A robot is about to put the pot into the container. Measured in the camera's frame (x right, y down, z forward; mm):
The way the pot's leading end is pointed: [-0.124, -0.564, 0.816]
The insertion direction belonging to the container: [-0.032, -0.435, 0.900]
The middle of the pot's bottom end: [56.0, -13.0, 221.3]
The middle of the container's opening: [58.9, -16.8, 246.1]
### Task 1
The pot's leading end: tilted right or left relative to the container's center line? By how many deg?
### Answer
5° left
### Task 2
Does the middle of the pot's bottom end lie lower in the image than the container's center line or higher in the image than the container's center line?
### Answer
higher
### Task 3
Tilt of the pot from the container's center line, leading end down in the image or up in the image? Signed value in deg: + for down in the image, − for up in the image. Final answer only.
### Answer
-9
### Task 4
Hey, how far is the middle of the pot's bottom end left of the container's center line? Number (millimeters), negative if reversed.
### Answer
4
